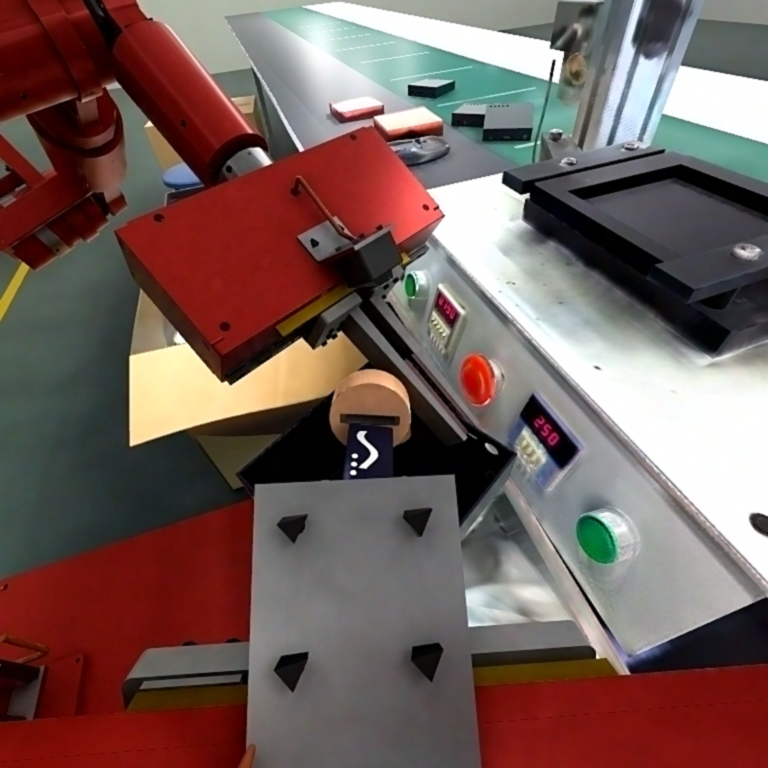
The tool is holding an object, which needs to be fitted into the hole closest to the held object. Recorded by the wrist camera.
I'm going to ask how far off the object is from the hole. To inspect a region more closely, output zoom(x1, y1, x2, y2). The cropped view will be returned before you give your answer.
zoom(330, 380, 430, 480)
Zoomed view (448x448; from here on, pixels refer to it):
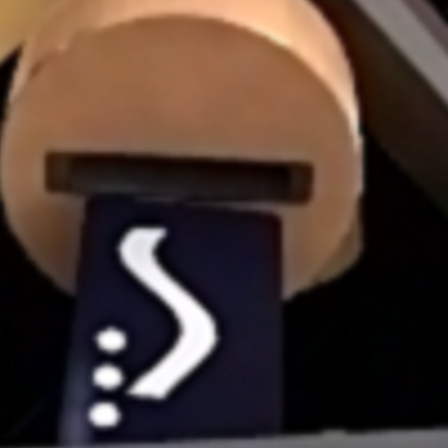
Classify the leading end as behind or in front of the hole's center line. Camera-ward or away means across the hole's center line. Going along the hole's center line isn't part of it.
Behind
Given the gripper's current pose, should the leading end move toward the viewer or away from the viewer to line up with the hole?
Toward
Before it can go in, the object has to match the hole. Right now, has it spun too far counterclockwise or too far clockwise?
clockwise
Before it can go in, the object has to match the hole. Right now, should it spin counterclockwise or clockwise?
counterclockwise
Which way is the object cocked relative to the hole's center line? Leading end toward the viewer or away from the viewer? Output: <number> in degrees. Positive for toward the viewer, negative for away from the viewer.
+13
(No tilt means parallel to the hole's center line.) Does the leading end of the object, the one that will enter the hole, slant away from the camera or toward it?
toward
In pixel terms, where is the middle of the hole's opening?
(178, 177)
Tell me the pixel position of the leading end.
(184, 207)
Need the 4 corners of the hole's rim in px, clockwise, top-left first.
(68, 154), (290, 164), (288, 200), (68, 190)
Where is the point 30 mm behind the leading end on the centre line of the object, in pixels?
(173, 411)
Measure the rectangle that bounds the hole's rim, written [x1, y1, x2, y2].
[68, 154, 290, 200]
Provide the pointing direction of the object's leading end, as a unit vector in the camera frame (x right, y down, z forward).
[0.01, -0.62, 0.78]
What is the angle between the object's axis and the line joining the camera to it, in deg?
45°
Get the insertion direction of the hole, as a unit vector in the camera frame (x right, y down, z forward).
[0.01, -0.43, 0.90]
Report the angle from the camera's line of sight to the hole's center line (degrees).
30°
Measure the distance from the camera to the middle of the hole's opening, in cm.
21.1 cm
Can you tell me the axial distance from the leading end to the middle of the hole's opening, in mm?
3.7 mm
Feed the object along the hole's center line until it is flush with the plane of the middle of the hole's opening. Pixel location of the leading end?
(185, 190)
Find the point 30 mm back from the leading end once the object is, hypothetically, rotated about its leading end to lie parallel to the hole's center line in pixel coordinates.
(173, 361)
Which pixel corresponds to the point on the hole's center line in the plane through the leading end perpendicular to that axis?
(177, 193)
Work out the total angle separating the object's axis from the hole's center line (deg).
13°
